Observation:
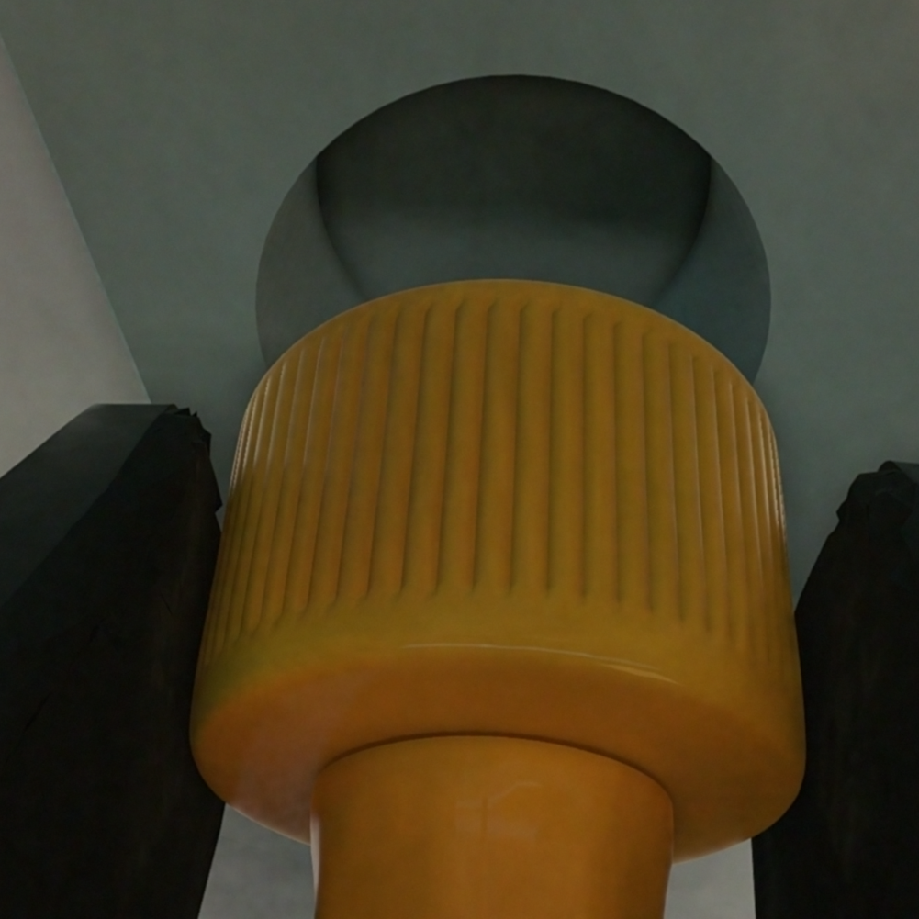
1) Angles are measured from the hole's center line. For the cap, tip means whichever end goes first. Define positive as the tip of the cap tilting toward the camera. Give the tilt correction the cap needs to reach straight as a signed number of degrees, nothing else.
-15

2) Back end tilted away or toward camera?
away

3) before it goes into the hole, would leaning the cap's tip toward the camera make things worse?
yes
